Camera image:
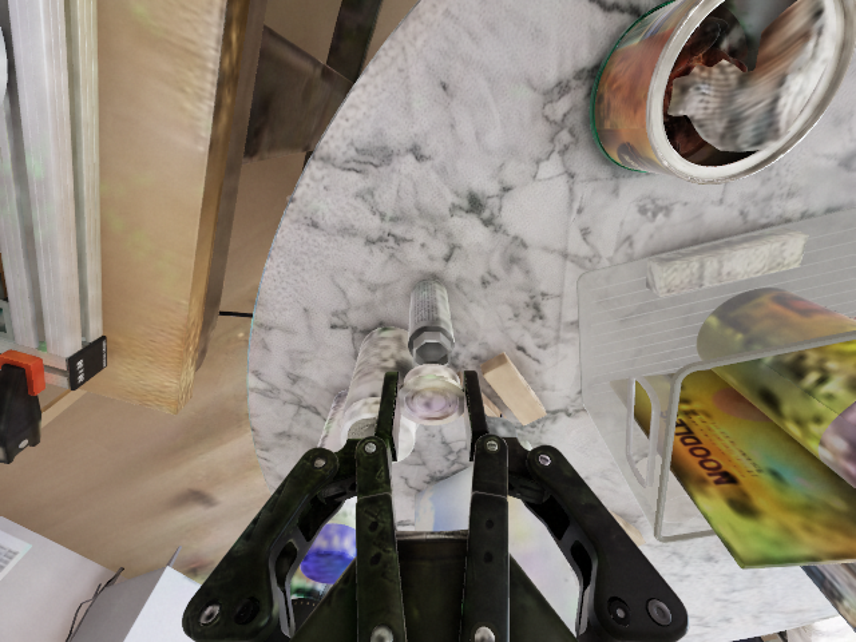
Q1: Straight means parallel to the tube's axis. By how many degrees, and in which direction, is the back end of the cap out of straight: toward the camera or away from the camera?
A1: 9°, away from the camera

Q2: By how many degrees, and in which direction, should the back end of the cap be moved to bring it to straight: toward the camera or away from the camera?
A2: 9°, toward the camera

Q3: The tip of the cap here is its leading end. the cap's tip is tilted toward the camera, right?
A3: yes

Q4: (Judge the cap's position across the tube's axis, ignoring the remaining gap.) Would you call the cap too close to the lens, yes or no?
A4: Yes
